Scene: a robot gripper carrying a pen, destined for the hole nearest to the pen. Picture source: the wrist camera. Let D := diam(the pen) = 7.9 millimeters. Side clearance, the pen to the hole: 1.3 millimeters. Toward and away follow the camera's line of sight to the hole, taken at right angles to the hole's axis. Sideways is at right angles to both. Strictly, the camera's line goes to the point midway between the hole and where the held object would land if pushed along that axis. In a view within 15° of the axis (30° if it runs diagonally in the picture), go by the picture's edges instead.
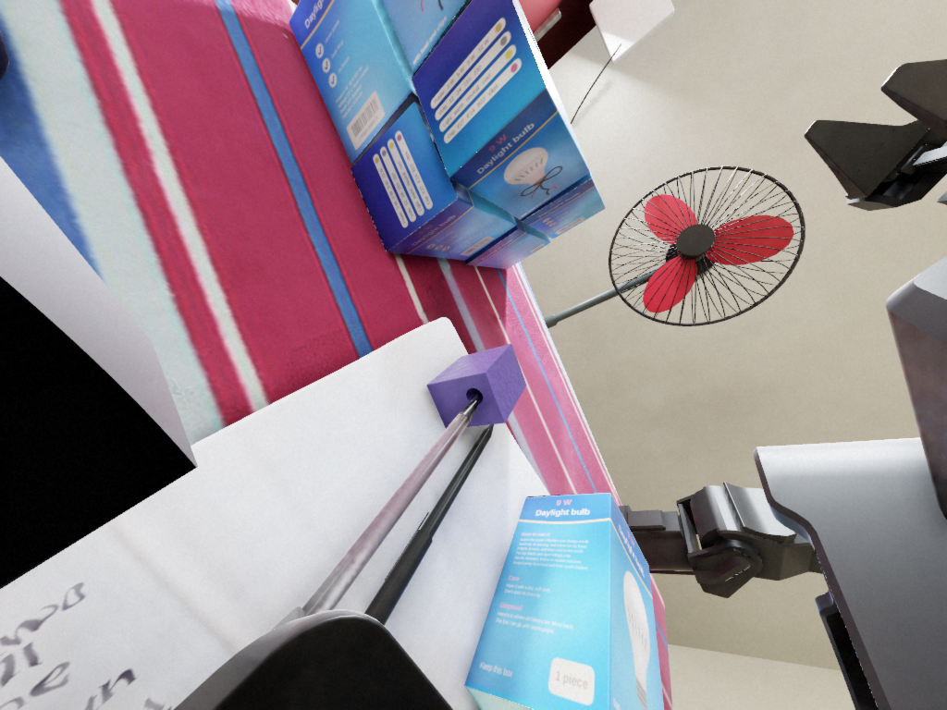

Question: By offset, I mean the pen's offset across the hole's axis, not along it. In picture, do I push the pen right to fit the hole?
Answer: No
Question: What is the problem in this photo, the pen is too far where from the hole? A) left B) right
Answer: B
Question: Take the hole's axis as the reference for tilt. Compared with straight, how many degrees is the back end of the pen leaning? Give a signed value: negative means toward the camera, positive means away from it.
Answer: +3.6°
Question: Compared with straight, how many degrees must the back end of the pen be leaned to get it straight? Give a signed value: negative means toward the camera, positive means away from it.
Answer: -3.6°
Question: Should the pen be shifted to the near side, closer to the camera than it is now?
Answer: Yes
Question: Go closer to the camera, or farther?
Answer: Closer.
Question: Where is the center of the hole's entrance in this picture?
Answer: (474, 396)
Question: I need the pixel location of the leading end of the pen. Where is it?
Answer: (476, 402)
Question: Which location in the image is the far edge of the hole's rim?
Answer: (470, 401)
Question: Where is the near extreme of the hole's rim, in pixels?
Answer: (479, 390)
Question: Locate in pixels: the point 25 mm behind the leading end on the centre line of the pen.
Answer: (455, 429)
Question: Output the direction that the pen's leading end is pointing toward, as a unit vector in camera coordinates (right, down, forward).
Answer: [0.42, -0.41, 0.81]
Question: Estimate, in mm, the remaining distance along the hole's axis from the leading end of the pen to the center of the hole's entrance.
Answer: 0.8 mm
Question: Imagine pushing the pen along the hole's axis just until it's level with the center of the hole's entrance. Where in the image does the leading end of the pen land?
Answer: (476, 401)
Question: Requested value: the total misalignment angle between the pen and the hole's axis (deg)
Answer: 3.8
